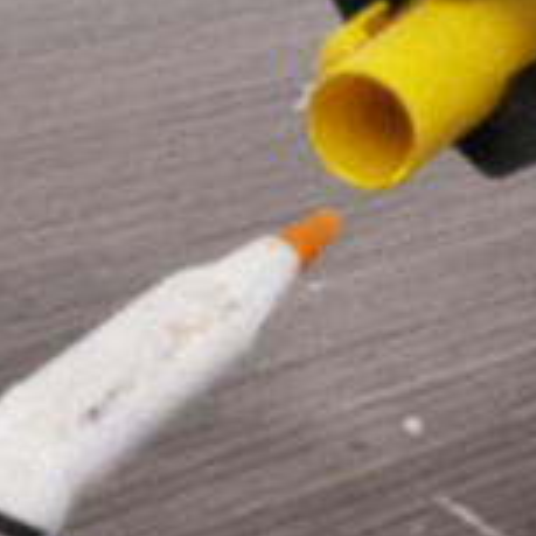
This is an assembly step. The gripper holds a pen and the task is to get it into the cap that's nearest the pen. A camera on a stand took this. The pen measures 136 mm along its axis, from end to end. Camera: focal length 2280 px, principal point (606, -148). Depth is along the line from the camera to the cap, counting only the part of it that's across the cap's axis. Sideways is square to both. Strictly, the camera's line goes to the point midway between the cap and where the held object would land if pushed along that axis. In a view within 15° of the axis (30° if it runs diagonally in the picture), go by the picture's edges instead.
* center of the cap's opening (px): (360, 130)
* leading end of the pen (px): (333, 217)
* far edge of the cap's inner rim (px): (325, 158)
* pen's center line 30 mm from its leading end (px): (75, 422)
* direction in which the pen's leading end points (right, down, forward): [0.48, -0.33, 0.81]
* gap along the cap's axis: 8.5 mm
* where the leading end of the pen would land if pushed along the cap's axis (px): (384, 176)
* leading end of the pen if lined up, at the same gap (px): (308, 169)
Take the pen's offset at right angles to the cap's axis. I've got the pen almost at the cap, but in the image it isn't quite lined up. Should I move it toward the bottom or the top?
top
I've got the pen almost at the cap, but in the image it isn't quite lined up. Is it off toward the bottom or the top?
bottom
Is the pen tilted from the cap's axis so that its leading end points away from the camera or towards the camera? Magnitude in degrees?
towards, 8°
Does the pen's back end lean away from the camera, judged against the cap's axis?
yes
